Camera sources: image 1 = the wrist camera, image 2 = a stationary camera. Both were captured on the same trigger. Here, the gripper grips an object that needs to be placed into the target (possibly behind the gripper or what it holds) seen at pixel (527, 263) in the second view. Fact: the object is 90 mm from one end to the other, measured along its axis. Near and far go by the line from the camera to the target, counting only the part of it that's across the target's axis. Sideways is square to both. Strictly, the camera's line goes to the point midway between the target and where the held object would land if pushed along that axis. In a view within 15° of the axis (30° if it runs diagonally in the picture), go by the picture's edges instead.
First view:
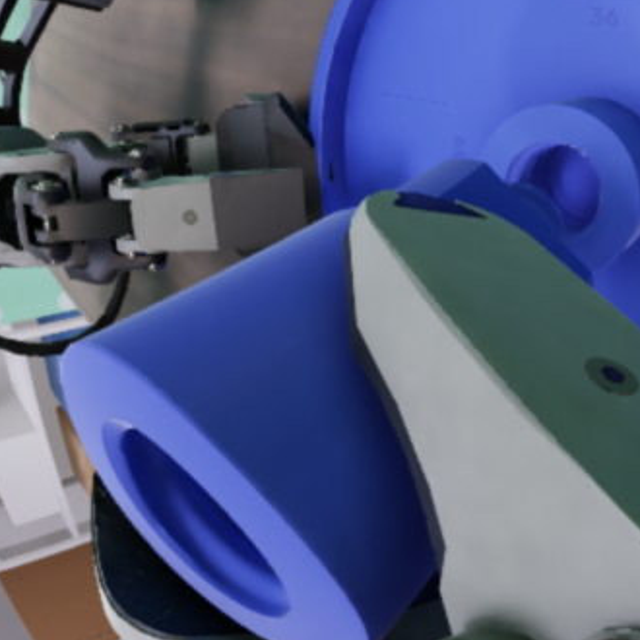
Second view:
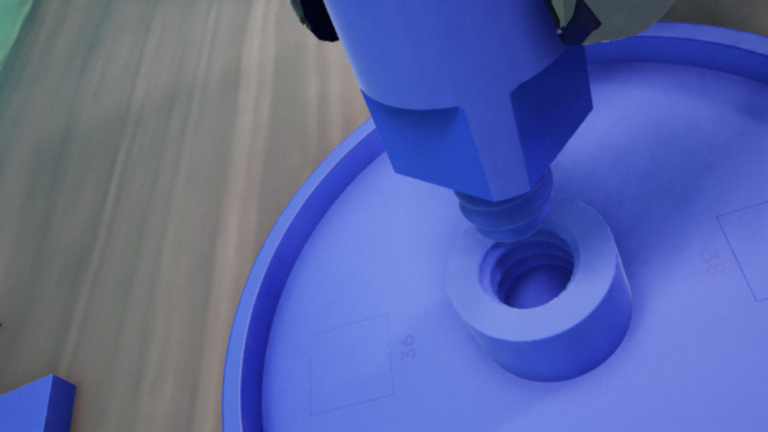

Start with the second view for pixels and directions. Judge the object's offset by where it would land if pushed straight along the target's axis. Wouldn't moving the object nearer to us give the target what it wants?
Yes
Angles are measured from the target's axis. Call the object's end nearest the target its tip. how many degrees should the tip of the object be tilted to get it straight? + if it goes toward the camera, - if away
-7°
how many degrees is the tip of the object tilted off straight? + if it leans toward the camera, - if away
+7°
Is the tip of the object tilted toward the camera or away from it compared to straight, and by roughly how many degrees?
Toward the camera, 7°
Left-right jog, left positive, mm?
1.5 mm
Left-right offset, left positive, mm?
-1.5 mm
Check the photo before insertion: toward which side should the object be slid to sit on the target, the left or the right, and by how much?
The left, 1.5 mm
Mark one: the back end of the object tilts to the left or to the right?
right
